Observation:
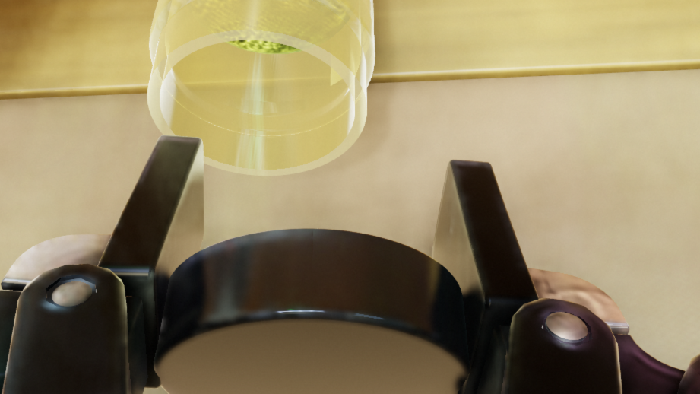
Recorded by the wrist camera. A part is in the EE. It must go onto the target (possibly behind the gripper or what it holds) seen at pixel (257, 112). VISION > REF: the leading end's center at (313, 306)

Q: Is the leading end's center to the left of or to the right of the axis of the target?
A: Right
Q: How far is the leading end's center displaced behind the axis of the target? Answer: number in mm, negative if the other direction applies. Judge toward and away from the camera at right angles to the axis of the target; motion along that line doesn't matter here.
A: 2.8
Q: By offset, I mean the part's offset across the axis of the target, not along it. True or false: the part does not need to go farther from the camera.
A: True
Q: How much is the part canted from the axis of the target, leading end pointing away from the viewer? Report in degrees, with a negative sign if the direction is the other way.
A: 2
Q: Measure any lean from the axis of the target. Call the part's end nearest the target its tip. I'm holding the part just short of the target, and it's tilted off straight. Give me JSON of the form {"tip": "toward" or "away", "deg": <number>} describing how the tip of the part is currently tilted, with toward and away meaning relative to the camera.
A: {"tip": "away", "deg": 2}
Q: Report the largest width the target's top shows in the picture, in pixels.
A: 219
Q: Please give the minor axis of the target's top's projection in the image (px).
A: 142
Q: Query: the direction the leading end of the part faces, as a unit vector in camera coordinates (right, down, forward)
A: [0.02, -0.80, 0.61]
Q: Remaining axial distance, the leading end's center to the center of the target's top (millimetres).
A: 35.2 mm
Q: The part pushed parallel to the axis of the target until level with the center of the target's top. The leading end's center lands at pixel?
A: (318, 126)
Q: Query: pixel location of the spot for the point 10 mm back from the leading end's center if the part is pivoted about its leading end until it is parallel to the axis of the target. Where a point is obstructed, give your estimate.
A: (312, 371)
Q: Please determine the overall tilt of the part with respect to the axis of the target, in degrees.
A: 2
